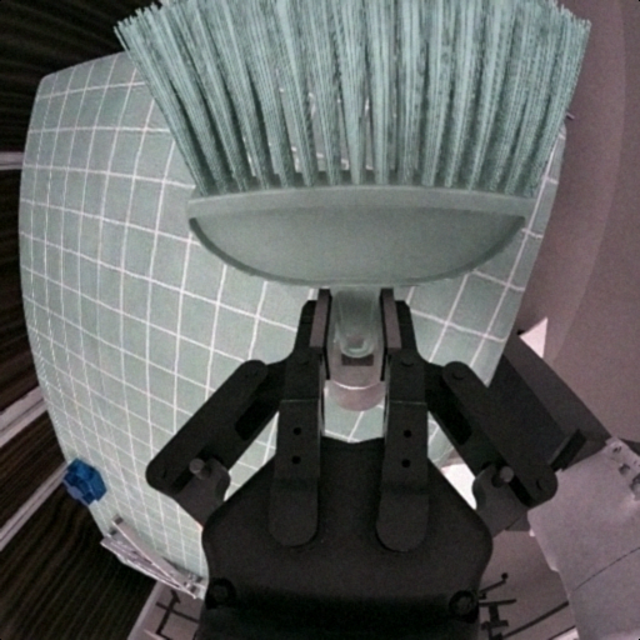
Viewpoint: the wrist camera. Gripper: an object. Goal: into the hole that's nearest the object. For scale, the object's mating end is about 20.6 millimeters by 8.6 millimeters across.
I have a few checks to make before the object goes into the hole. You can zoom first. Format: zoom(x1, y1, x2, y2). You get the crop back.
zoom(290, 230, 450, 390)
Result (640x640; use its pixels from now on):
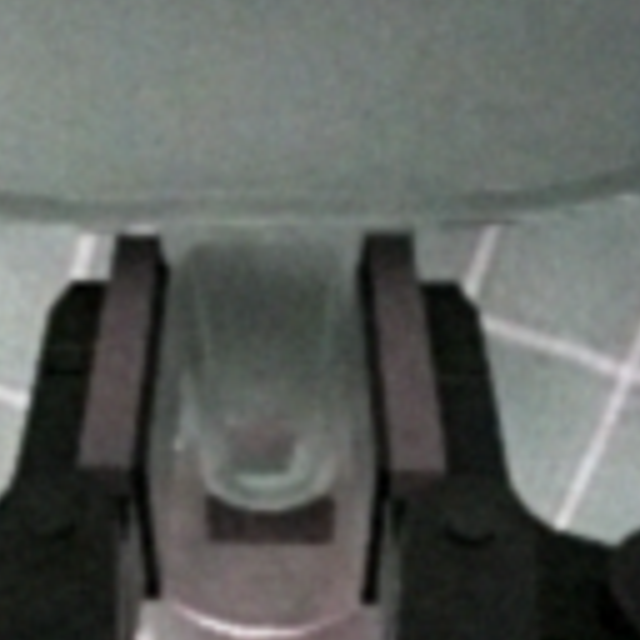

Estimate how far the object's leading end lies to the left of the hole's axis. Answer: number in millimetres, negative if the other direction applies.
0

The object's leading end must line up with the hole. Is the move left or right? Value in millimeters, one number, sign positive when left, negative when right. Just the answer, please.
0

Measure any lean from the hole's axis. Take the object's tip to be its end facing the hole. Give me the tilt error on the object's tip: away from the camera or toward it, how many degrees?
Away from the camera, 15°

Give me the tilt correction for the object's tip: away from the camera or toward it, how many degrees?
Toward the camera, 15°

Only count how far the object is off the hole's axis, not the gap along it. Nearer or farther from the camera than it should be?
farther

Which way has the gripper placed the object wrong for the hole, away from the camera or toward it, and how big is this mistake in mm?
Away from the camera, 4 mm.

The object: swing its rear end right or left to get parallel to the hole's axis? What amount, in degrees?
0 deg

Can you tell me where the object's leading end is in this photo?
[266, 489]

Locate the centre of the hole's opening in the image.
[269, 518]

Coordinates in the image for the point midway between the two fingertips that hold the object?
[264, 333]

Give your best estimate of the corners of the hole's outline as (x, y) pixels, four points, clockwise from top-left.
[204, 493], [336, 495], [336, 545], [200, 542]

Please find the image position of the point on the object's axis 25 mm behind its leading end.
[265, 421]

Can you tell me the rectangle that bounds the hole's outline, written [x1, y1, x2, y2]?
[200, 493, 336, 545]

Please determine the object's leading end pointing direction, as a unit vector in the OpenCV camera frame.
[0.11, 0.48, 0.87]

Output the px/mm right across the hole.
6.1

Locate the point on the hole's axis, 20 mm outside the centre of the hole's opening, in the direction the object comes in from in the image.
[267, 440]

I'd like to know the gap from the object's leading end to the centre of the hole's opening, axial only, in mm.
3 mm

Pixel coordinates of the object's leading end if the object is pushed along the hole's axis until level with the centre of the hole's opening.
[267, 501]
